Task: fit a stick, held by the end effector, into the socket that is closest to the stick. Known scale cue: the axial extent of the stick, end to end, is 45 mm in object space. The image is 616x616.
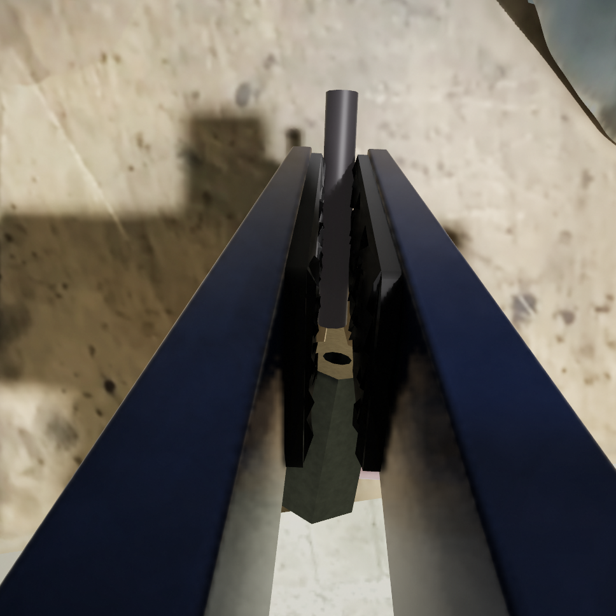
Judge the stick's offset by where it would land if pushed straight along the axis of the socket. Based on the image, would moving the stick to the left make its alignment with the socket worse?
Yes

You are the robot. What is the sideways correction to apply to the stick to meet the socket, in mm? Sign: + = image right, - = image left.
+2.4 mm

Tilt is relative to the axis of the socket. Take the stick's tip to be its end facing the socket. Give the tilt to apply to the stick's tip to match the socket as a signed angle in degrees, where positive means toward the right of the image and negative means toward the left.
-7.2°

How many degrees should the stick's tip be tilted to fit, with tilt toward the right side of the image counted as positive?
-7.2°

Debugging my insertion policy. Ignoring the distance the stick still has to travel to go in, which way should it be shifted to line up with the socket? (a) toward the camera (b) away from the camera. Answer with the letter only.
b
